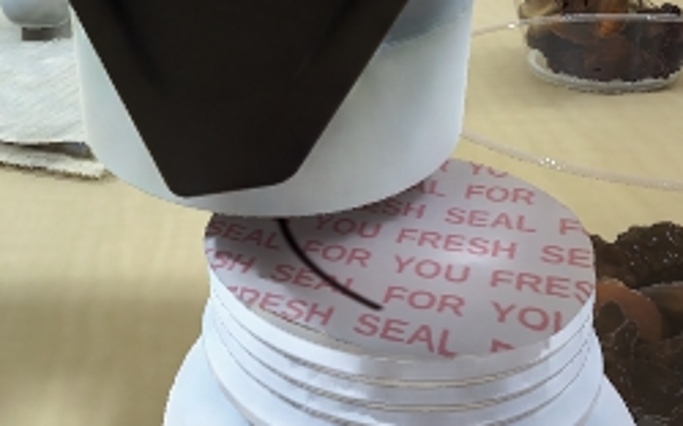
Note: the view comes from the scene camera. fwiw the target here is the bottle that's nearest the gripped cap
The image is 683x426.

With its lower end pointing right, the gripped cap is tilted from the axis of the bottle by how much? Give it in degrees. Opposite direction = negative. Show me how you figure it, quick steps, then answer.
Lower end at (265, 108)
10 mm back along its center line: (264, 33)
If it were straight, that would be at (261, 30)
The difference has a component of 3.7 px right
At about 8.67 px/mm, that's 3.7 / 8.67 = 0.4 mm
Its upper end leans asin(0.4 / 10) = 2° that way, so its lower end points left
Answer: -2

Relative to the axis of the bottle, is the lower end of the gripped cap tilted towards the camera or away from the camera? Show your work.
Lower end at (265, 108)
10 mm back along its center line: (264, 33)
If it were straight, that would be at (261, 30)
The difference has a component of 2.9 px towards the camera
At about 2.6 px/mm, that's 2.9 / 2.6 = 1.1 mm
Its upper end leans asin(1.1 / 10) = 6° that way, so its lower end points away from the camera
Answer: away

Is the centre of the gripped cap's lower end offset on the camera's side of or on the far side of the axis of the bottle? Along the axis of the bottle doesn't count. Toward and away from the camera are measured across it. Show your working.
Lower end at (265, 108), bottle at (393, 226)
Gap along the axis ≈ 5.3 mm
Pushed straight on, it lands at (267, 148)
Its miss has a component of 77.1 px away from the camera
Scale that way ≈ 4.19 px/mm
Offset = 77.1 / 4.19 = 18.4 mm
Answer: far side

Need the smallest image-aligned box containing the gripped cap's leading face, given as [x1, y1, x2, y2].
[84, 34, 461, 219]

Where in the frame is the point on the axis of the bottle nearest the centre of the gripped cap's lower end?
(393, 178)
